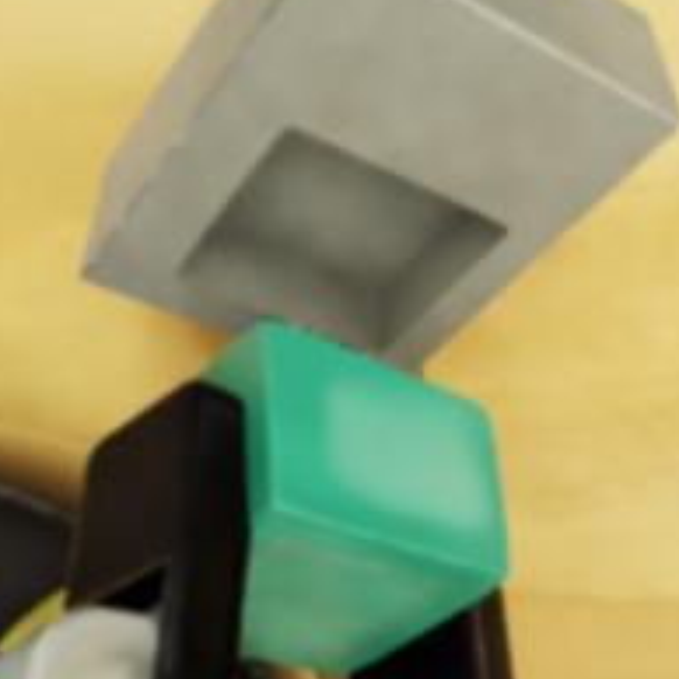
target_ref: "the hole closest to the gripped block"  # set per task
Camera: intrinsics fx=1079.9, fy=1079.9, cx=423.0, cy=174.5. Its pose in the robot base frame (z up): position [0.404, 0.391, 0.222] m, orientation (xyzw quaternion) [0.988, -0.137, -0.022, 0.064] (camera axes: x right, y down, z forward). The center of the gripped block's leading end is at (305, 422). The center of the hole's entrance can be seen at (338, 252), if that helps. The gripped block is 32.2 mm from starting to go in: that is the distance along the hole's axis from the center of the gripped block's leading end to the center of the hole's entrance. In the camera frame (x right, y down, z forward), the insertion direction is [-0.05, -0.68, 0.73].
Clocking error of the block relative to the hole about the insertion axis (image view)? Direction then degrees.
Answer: CW 5.5 deg
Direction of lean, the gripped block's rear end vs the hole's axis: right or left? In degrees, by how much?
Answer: 1.4° right
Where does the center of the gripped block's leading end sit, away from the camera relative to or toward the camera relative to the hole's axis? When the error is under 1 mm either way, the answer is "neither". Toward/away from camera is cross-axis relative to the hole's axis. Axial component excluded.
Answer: toward
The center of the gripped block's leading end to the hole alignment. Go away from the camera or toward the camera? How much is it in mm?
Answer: 2 mm away
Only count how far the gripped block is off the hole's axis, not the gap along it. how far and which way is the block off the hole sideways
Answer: 4 mm left
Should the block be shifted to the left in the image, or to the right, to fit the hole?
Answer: It should be shifted to the right.
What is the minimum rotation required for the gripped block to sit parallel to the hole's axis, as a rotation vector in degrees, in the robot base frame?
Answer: [-3, 0, 0]
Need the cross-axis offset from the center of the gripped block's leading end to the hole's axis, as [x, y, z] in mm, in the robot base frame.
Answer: [3.2, -2.8, -1.6]
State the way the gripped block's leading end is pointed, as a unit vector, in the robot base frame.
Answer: [0.08, 0.62, -0.78]
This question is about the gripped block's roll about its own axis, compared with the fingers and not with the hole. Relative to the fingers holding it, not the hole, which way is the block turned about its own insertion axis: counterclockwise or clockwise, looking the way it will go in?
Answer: Counterclockwise
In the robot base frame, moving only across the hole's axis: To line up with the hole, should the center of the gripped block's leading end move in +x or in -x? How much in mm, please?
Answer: 3 mm +x
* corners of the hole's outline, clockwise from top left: (288, 121), (512, 228), (378, 357), (167, 275)
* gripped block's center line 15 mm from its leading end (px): (305, 531)
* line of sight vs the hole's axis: 46.6°
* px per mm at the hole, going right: 6.6
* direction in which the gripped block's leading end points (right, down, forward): [-0.07, -0.71, 0.70]
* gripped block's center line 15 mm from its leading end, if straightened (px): (301, 528)
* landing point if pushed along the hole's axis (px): (311, 242)
